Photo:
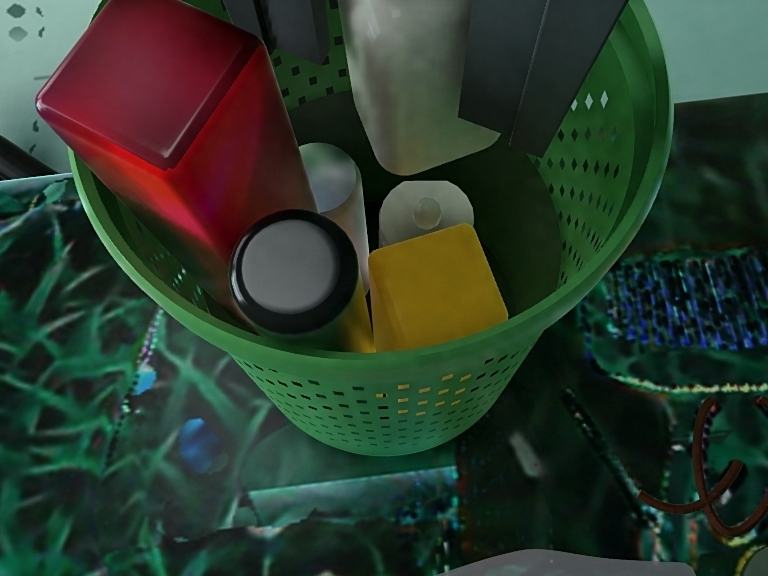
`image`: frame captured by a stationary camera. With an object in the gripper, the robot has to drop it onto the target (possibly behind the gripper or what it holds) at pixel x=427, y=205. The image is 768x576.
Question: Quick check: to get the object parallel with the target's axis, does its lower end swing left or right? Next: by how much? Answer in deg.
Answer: 2° left

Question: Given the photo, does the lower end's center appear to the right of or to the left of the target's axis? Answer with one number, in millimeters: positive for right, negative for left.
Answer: -1

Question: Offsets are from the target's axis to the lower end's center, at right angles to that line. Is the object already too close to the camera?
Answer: Yes

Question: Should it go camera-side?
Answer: No.

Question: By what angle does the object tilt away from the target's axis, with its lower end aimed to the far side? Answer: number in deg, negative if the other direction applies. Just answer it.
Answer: 4

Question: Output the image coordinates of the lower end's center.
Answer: (427, 110)

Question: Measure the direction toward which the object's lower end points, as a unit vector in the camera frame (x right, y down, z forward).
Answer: [0.06, 0.28, 0.96]

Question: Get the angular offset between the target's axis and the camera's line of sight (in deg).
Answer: 27

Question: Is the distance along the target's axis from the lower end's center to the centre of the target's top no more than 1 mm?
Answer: no

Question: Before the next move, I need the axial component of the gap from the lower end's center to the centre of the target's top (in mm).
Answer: 37

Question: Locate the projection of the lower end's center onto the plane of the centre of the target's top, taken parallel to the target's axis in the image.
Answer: (421, 210)

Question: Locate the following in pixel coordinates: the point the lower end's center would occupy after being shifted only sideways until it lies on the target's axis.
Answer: (435, 103)
